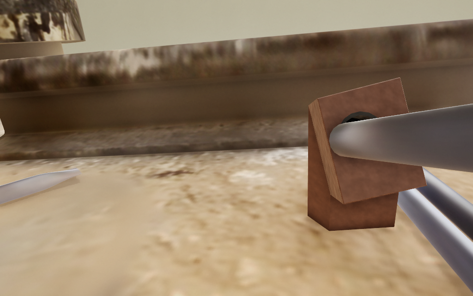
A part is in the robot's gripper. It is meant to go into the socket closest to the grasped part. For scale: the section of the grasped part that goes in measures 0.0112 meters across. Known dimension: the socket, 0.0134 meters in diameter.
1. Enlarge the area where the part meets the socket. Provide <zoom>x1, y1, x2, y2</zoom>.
<zoom>270, 80, 410, 220</zoom>
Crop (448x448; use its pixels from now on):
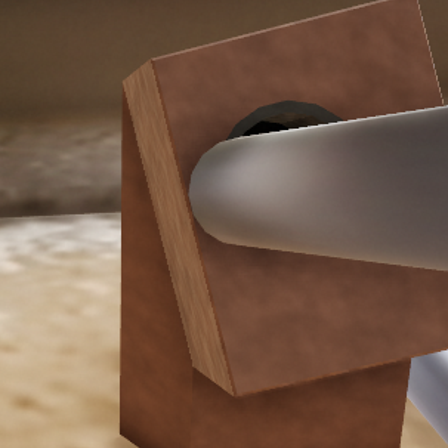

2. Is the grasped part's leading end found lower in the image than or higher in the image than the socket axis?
lower

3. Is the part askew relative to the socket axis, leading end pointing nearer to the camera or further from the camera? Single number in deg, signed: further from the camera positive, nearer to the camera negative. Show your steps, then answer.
Leading end at [241, 191]
20 mm back along its center line: [345, 190]
If it were straight, that would be at [312, 188]
The difference has a component of 33.6 px further from the camera
At about 12.51 px/mm, that's 33.6 / 12.51 = 2.7 mm
Its rear end leans asin(2.7 / 20) = 8° that way, so its leading end points nearer to the camera
Answer: -8

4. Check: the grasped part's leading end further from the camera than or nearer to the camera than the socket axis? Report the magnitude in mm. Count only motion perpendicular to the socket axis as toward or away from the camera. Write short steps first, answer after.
Leading end at [241, 191], socket at [290, 172]
Gap along the axis ≈ 8.4 mm
Pushed straight in, it lands at [219, 192]
Its miss has a component of 72.0 px nearer to the camera
Scale that way ≈ 9.06 px/mm
Offset = 72.0 / 9.06 = 7.9 mm
Answer: 7.9 mm nearer

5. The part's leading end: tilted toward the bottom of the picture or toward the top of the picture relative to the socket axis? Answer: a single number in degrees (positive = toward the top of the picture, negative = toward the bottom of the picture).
1

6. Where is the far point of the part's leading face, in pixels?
[294, 187]

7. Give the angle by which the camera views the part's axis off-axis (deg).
24

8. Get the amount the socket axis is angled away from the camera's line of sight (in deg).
19

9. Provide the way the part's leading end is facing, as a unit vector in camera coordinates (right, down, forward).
[-0.05, -0.02, 1.00]
